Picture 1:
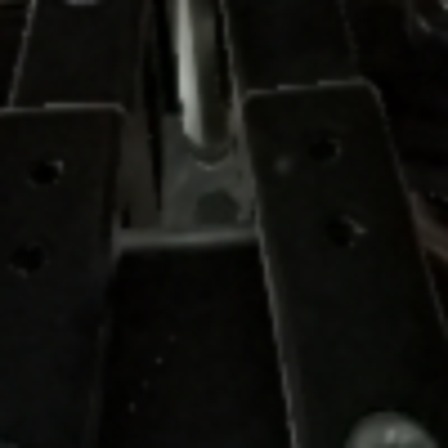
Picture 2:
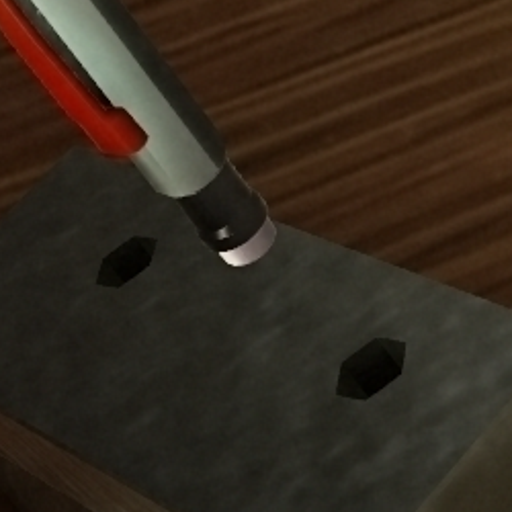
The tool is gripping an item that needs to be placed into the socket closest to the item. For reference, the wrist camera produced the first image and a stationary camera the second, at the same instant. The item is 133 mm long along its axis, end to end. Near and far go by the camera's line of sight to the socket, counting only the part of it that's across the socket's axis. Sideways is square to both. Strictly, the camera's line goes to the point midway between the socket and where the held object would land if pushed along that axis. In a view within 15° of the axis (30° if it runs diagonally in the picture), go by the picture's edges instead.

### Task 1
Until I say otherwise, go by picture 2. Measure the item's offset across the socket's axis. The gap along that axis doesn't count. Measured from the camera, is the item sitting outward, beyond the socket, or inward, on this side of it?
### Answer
Outward
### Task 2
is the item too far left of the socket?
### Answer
yes
